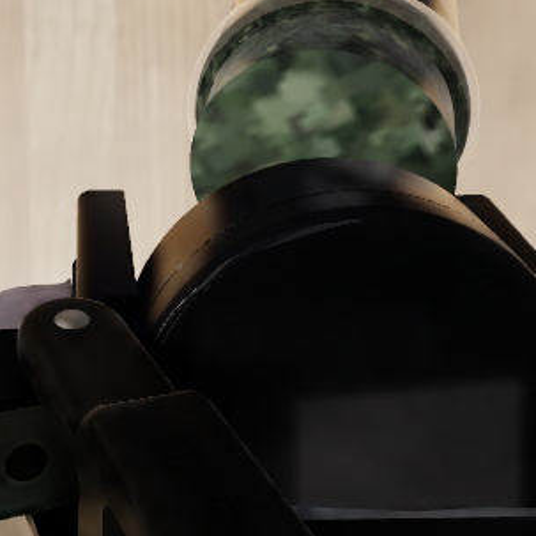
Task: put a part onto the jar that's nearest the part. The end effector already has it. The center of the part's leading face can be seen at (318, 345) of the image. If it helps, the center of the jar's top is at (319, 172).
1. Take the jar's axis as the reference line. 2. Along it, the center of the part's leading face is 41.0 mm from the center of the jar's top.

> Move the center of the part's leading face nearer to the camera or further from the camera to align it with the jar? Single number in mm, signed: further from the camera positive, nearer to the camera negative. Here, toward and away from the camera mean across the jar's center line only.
-3
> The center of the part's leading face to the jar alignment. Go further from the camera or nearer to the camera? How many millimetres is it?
Nearer, 3 mm
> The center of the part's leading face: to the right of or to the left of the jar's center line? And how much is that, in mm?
Right, 3 mm
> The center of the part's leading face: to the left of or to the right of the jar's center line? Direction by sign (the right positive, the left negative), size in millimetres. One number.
3
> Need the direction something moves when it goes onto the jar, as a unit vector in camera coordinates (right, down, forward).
[0.26, -0.48, 0.84]
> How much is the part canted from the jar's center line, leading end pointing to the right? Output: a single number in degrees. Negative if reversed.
-14.0
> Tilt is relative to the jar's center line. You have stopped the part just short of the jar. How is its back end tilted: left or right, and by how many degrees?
Right, 14.0°
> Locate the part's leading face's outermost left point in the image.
(122, 332)
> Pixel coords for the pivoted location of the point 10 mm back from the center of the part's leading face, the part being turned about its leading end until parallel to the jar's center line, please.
(312, 395)
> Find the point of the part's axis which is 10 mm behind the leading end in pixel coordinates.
(335, 382)
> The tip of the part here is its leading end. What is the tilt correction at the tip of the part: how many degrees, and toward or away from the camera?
12.7° toward the camera
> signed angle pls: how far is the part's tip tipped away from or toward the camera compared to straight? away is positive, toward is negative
+12.7°
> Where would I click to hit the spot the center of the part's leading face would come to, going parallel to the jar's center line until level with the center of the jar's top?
(338, 191)
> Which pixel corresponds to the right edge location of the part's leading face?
(514, 358)
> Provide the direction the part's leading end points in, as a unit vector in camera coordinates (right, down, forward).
[0.01, -0.30, 0.95]
